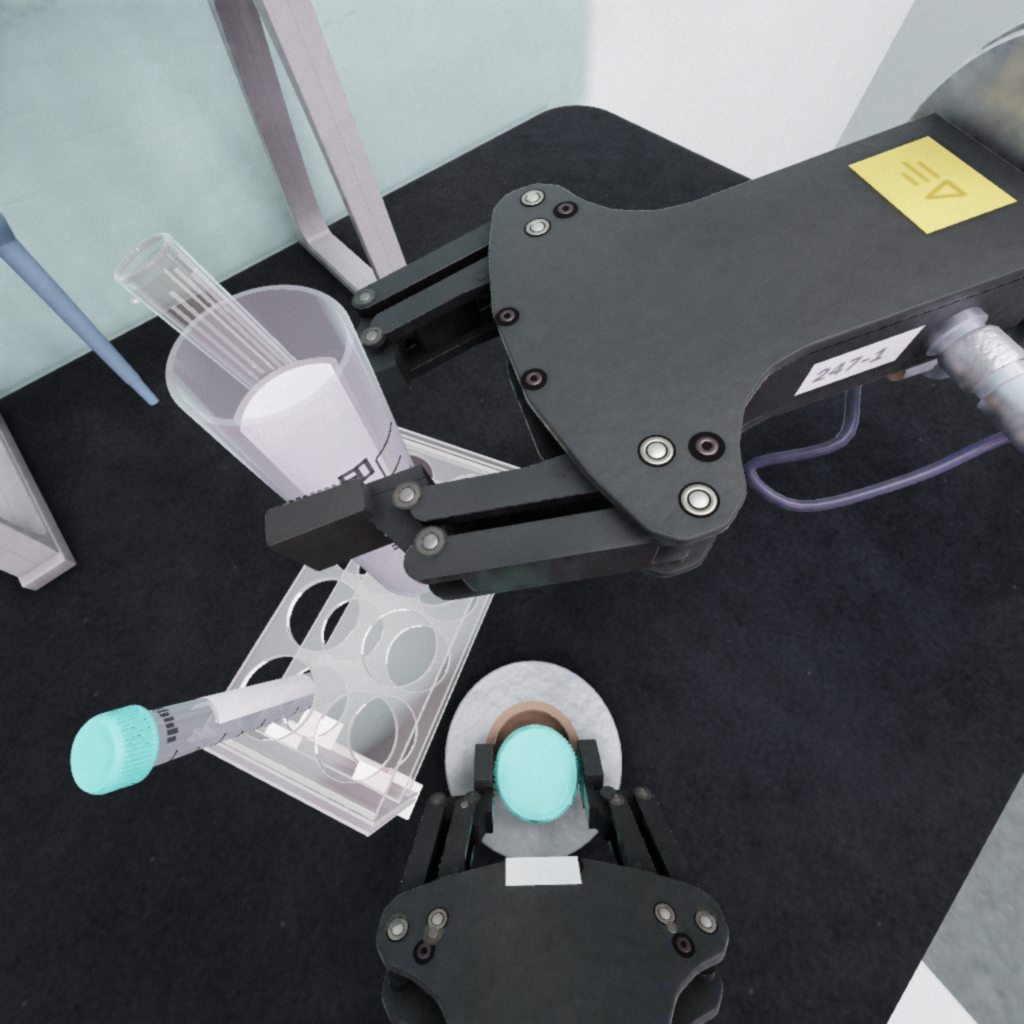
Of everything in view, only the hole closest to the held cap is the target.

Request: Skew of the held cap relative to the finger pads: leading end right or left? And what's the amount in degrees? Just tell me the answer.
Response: Right, 1 degree
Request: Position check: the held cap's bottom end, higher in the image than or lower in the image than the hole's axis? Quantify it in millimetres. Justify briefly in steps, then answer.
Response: Leading end at [535, 770], hole at [533, 753]
Gap along the axis ≈ 8.9 mm
Pushed straight in, it lands at [535, 768]
Its miss has a component of 14.9 px down in the image
Scale that way ≈ 2.62 px/mm
Offset = 14.9 / 2.62 = 5.7 mm
So: Lower, 5.7 mm
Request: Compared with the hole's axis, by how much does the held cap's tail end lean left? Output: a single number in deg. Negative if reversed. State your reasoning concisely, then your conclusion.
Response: Leading end at [535, 770]
10 mm back along its center line: [536, 772]
If it were straight, that would be at [536, 772]
The difference has a component of 0.2 px right
At about 2.54 px/mm, that's 0.2 / 2.54 = 0.1 mm
Its tail end leans asin(0.1 / 10) = 1° that way, so its leading end points left
So: -1
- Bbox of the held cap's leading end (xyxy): [494, 724, 577, 819]
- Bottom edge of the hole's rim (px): [533, 800]
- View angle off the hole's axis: 4 degrees
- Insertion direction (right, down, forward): [0.02, 0.42, 0.91]
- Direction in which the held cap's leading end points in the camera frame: [0.01, 0.45, 0.89]
